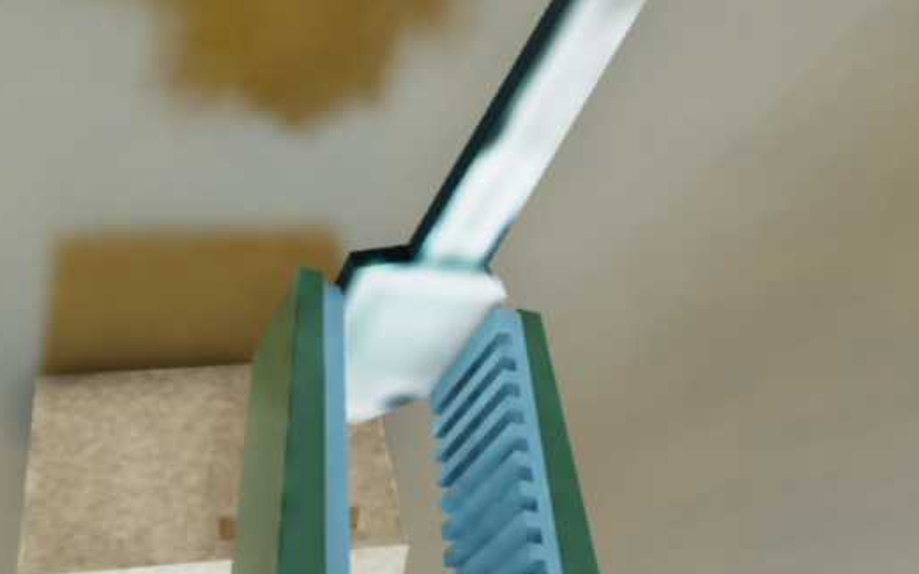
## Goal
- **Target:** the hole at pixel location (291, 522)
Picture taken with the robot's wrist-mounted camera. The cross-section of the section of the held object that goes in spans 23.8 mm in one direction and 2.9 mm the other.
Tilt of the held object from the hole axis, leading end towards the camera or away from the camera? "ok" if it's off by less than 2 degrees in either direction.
away

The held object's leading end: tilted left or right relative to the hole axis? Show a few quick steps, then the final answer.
Leading end at (343, 416)
50 mm back along its center line: (467, 207)
If it were straight, that would be at (375, 169)
The difference has a component of 94.7 px right
At about 7.71 px/mm, that's 94.7 / 7.71 = 12.3 mm
Its tail end leans asin(12.3 / 50) = 14° that way, so its leading end points left
So: left

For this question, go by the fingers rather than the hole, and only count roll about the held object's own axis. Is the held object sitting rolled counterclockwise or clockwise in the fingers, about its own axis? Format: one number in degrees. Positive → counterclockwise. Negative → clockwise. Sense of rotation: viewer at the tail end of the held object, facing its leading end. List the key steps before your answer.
Across its leading end, its midline runs from (324, 416) to (362, 417)
Square in the fingers, that would run from (324, 413) to (363, 419)
So it's rolled about 8° counterclockwise
So: 8

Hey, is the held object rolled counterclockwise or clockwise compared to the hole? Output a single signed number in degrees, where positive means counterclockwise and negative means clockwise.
3

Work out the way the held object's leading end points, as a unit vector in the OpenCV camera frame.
[-0.31, 0.68, 0.66]

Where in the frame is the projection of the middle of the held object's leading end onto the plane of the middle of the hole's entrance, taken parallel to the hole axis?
(329, 526)

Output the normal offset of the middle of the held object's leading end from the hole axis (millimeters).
6.8
